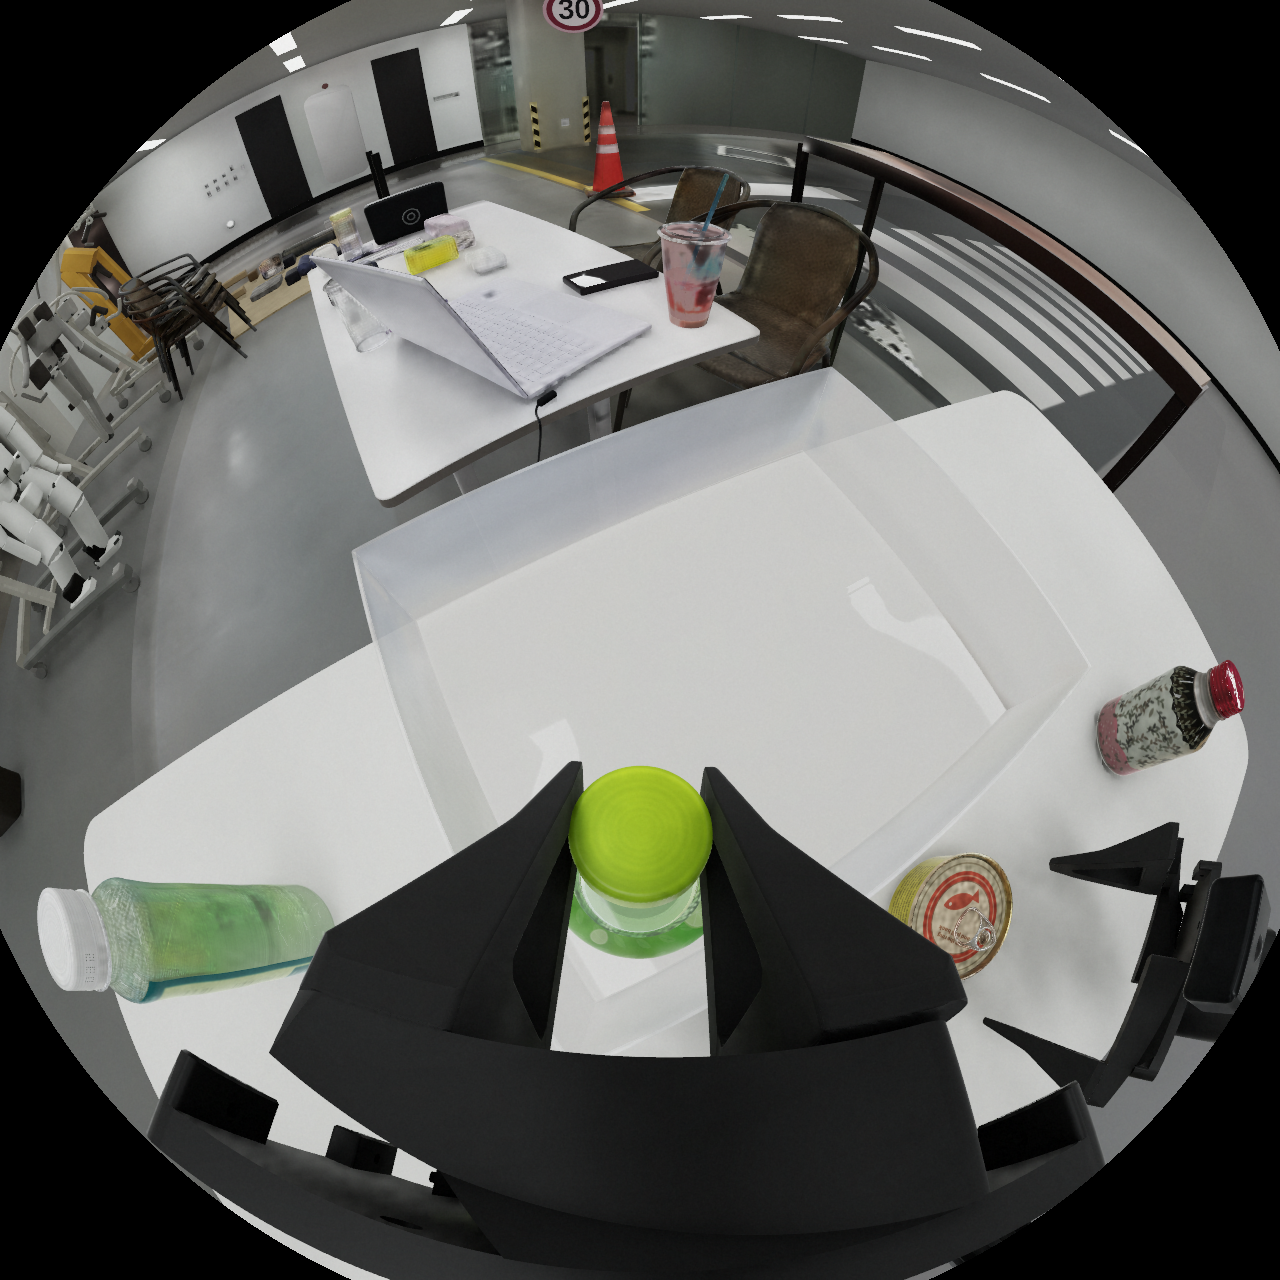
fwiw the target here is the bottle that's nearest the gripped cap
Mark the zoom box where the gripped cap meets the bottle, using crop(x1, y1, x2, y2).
crop(500, 690, 820, 1010)
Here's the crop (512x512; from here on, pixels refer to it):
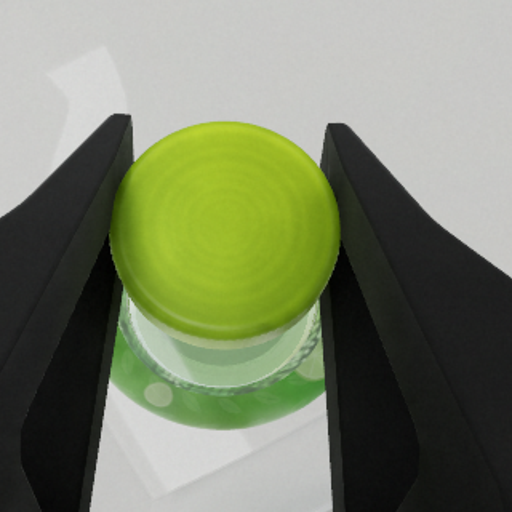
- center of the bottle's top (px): (222,303)
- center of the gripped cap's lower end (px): (224,243)
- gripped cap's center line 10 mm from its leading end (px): (225,227)
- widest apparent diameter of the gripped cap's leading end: 217 px
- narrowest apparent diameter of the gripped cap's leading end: 205 px
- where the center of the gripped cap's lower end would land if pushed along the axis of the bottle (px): (224,243)
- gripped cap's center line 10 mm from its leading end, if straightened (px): (224,244)
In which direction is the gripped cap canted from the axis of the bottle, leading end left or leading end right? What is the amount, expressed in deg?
left, 1°
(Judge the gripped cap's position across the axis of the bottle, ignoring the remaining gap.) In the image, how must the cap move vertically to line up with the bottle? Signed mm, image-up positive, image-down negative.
-9 mm
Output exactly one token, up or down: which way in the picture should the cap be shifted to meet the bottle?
down
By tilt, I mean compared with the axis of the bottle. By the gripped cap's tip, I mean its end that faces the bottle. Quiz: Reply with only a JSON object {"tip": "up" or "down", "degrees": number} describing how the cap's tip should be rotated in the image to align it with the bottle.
{"tip": "up", "degrees": 13}
